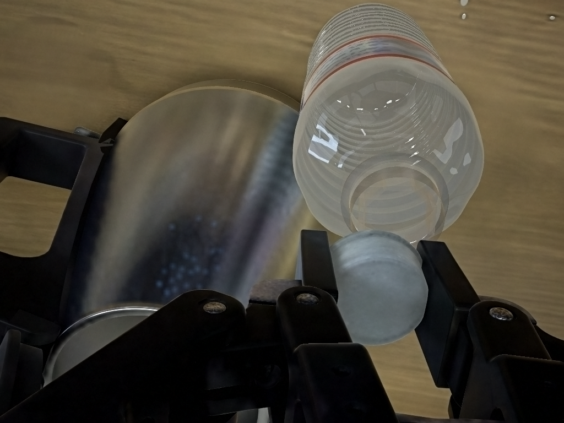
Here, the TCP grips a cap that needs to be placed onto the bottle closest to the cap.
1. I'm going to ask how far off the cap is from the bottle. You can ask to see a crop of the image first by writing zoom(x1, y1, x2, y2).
zoom(220, 150, 470, 400)
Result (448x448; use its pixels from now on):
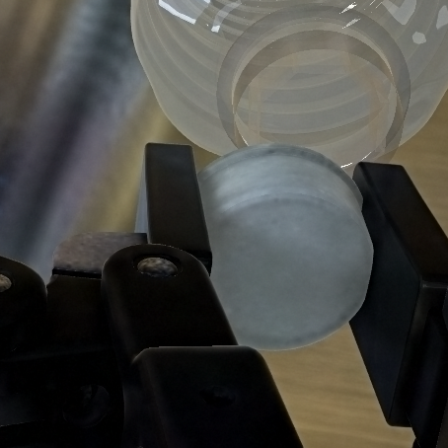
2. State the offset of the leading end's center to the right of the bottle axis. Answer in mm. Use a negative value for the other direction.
-9.2
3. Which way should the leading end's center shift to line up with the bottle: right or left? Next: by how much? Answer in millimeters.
9.2 mm right
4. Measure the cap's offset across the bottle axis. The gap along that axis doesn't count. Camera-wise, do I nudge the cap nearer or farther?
nearer
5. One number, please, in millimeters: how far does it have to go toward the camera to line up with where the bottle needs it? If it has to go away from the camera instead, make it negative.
+10.3 mm
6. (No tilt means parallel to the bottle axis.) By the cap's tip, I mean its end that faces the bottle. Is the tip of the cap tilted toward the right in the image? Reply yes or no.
no
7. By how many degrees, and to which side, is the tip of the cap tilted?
5° to the left
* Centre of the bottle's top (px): (318, 126)
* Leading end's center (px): (268, 230)
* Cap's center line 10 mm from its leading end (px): (277, 267)
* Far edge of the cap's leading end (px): (279, 311)
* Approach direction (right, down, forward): [0.08, -0.44, 0.89]
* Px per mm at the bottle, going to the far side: 5.9
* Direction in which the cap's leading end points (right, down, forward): [-0.01, -0.42, 0.91]
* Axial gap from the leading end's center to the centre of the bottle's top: 11.1 mm
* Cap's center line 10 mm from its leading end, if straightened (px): (271, 268)
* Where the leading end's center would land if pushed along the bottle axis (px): (265, 192)
